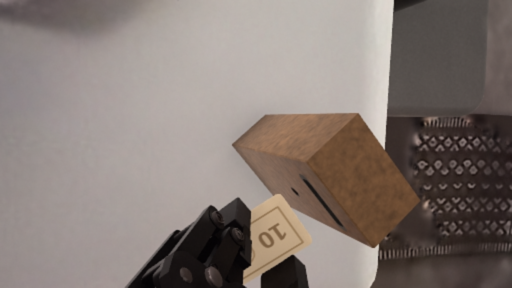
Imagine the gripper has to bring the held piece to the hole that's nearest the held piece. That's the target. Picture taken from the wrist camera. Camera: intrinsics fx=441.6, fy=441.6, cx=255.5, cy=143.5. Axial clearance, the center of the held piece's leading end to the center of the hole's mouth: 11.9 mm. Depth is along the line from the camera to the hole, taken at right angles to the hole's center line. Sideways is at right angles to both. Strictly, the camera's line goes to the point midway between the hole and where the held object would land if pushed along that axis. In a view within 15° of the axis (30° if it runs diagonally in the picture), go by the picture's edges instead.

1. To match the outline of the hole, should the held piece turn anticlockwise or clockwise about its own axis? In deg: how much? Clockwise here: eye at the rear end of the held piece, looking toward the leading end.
Anticlockwise, 2°
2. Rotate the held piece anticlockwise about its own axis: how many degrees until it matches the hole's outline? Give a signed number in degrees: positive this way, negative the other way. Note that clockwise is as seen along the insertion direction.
2
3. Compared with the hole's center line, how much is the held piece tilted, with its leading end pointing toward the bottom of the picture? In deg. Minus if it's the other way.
12
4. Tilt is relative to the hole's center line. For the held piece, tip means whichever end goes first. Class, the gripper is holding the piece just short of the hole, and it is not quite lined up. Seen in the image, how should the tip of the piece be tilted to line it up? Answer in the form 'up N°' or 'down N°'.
up 12°
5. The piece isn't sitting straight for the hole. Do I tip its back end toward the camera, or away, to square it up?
Toward
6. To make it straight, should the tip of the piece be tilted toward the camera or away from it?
The tip should be tilted 16° away from the camera.
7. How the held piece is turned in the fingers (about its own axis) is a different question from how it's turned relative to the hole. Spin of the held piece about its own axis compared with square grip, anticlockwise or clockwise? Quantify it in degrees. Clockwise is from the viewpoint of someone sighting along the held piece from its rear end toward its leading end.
Anticlockwise, 2°
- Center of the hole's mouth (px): (323, 203)
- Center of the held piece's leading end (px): (297, 217)
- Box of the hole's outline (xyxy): [303, 179, 342, 226]
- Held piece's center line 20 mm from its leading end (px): (256, 242)
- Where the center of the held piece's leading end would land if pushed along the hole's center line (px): (318, 197)
